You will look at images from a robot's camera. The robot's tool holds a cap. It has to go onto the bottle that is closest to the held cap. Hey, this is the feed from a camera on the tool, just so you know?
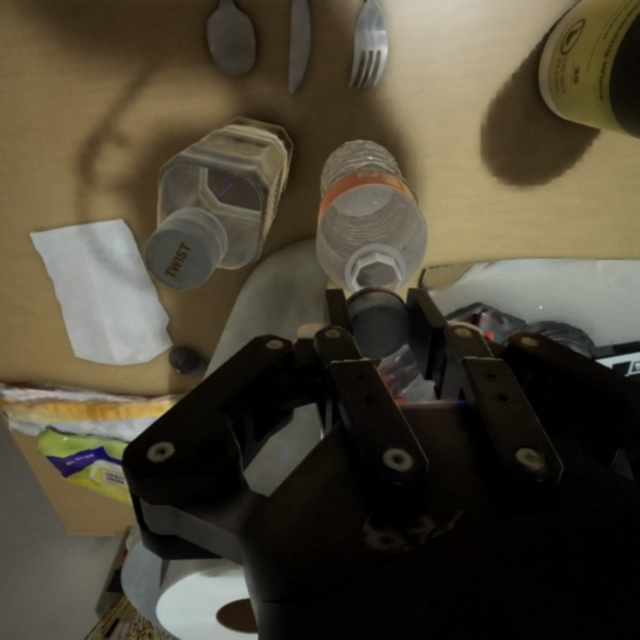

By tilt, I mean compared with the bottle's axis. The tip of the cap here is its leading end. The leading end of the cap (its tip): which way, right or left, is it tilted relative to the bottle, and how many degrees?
Left, 6°

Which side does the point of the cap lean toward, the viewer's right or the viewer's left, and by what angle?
The viewer's left, 6°

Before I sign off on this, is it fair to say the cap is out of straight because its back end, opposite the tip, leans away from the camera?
No

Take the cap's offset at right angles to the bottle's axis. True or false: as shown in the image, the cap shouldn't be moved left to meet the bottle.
True

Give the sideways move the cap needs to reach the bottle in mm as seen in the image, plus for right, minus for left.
+4 mm
